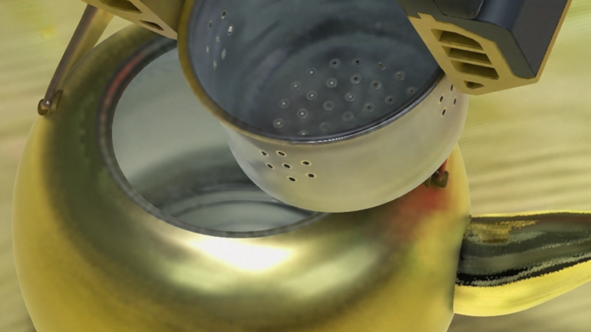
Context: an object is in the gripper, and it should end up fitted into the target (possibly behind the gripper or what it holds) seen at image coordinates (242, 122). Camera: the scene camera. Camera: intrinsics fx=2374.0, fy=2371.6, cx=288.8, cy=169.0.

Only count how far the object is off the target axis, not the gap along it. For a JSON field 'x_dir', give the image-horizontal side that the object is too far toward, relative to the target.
right
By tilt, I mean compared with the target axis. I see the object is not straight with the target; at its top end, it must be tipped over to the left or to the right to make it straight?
It must be tipped to the right.
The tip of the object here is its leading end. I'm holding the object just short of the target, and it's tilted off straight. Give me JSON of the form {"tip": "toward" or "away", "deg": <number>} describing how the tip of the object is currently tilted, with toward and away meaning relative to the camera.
{"tip": "away", "deg": 6}
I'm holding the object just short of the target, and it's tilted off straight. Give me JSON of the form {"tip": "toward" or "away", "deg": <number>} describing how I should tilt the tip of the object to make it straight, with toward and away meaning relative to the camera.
{"tip": "toward", "deg": 6}
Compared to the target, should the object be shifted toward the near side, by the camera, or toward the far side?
Toward the far side, 10.7 mm.
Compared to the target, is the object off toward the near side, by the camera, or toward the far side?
Toward the near side, 10.7 mm.
